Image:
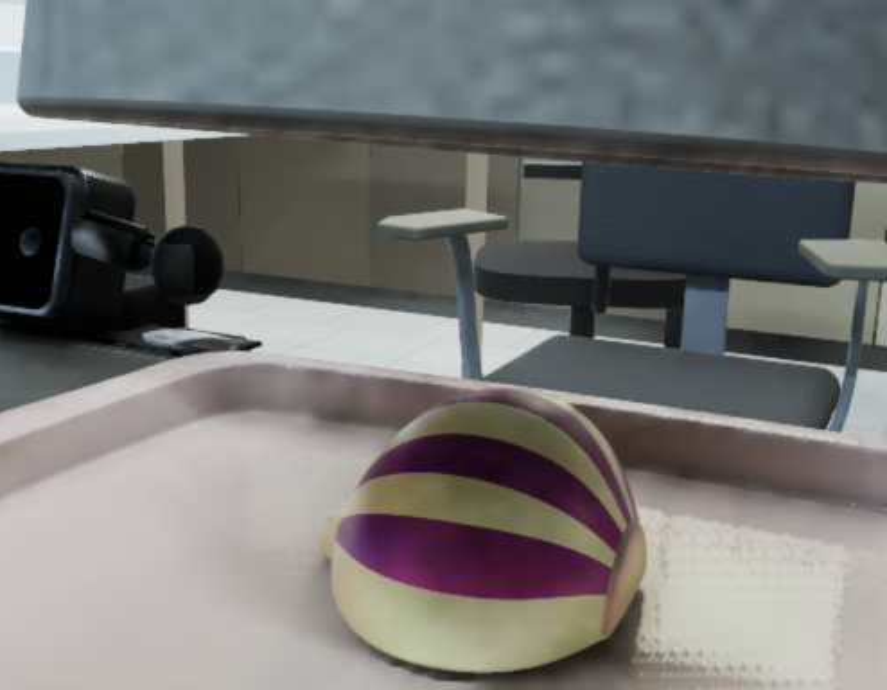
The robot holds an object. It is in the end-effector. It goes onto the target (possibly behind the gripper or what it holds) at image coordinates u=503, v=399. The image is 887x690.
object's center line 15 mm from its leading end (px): (508, 45)
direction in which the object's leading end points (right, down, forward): [-0.07, 0.98, 0.17]
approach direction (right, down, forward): [-0.02, 0.97, 0.24]
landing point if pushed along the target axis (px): (491, 398)
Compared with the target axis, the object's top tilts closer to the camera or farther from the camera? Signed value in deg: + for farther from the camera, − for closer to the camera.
4
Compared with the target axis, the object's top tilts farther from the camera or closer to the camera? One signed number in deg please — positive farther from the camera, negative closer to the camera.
4
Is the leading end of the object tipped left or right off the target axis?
left
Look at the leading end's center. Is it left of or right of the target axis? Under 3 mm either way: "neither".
neither
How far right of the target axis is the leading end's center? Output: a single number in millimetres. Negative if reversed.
-2
